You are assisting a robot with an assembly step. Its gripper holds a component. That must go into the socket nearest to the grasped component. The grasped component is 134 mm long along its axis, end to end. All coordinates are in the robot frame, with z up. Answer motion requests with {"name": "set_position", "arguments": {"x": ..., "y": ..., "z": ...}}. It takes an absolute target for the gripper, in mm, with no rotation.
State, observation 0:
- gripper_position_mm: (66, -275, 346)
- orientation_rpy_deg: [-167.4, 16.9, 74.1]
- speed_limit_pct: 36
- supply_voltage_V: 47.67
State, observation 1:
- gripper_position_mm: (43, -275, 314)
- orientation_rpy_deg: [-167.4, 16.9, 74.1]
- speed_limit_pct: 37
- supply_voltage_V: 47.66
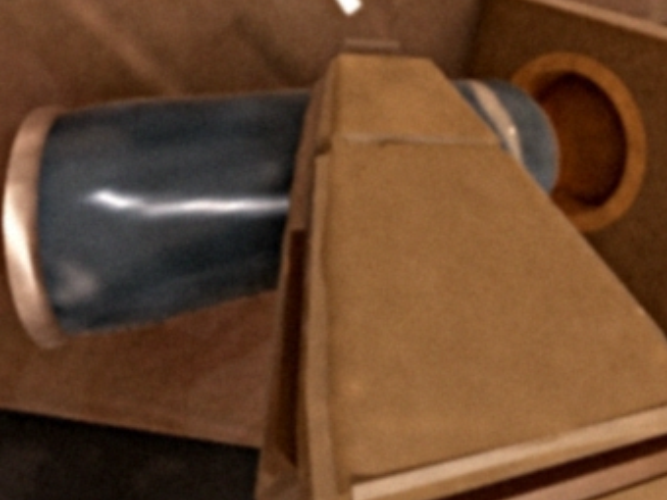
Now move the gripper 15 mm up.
{"name": "set_position", "arguments": {"x": 43, "y": -275, "z": 329}}
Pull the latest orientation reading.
[-167.4, 16.9, 74.1]
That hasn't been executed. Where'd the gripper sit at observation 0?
(66, -275, 346)
